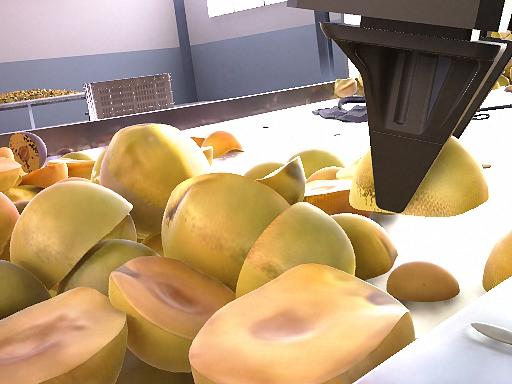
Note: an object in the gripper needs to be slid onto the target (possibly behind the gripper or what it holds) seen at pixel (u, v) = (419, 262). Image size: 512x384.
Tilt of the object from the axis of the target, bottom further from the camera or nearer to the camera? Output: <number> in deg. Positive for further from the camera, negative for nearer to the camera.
1
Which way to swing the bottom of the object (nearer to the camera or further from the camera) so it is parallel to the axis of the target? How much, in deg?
1 degree nearer
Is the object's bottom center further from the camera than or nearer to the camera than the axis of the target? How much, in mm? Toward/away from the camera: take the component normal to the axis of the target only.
8 mm nearer
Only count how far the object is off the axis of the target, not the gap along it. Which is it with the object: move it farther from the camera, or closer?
Move it farther from the camera, 8 mm.
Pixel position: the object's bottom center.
(416, 199)
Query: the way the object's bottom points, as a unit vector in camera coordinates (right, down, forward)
[0.04, 0.97, 0.24]
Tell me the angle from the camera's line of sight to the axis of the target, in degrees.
71
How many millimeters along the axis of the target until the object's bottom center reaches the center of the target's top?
32 mm
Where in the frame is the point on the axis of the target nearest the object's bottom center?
(414, 195)
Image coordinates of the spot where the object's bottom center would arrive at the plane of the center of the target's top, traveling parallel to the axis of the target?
(421, 268)
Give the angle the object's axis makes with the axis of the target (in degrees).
5
